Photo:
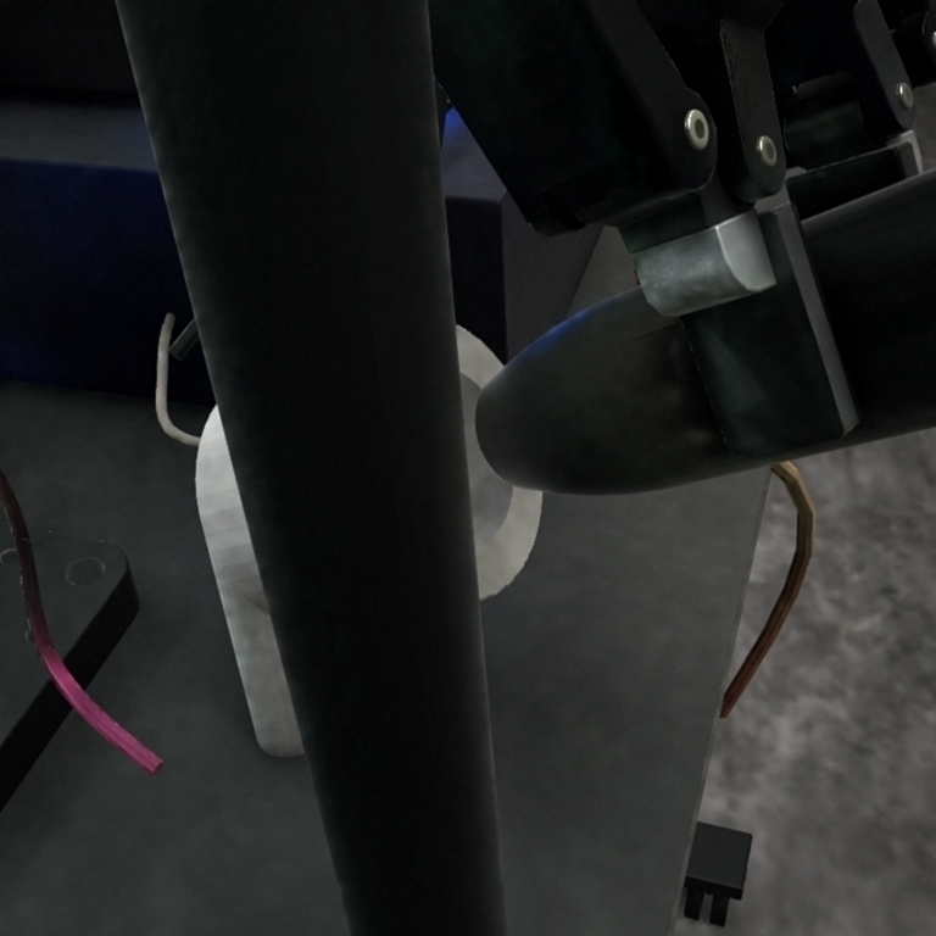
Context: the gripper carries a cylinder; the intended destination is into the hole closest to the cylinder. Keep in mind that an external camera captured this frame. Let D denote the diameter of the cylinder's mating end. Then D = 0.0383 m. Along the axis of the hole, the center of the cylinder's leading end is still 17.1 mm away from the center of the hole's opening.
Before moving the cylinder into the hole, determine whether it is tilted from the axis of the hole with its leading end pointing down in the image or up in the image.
Down
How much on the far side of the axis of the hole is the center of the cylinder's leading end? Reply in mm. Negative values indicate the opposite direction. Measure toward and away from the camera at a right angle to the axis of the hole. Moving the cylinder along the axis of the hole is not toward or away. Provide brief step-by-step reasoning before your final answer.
Leading end at [513, 432], hole at [453, 457]
Gap along the axis ≈ 17.1 mm
Pushed straight in, it lands at [454, 447]
Its miss has a component of 2.7 px farther from the camera
Scale that way ≈ 2.9 px/mm
Offset = 2.7 / 2.9 = 0.9 mm
Answer: 0.9
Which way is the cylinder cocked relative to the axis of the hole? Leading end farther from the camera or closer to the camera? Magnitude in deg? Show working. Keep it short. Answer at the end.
If it were straight, the cylinder would be seen about 53° from end-on
It's seen about 47° from end-on
Its tail end leans 53 - 47 = 6° closer to the camera, so its leading end points farther from the camera
Answer: Farther, 6 degrees
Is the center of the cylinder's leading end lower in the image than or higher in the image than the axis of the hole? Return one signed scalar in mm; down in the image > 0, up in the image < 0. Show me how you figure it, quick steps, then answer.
Leading end at [513, 432], hole at [453, 457]
Gap along the axis ≈ 17.1 mm
Pushed straight in, it lands at [454, 447]
Its miss has a component of 9.3 px up in the image
Scale that way ≈ 4.49 px/mm
Offset = 9.3 / 4.49 = 2.1 mm
Answer: -2.1
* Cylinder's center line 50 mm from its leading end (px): [700, 373]
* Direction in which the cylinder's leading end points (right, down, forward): [-0.67, 0.20, 0.71]
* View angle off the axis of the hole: 50 degrees
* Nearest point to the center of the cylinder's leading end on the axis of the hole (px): [512, 442]
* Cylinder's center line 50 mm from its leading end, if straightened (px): [716, 380]
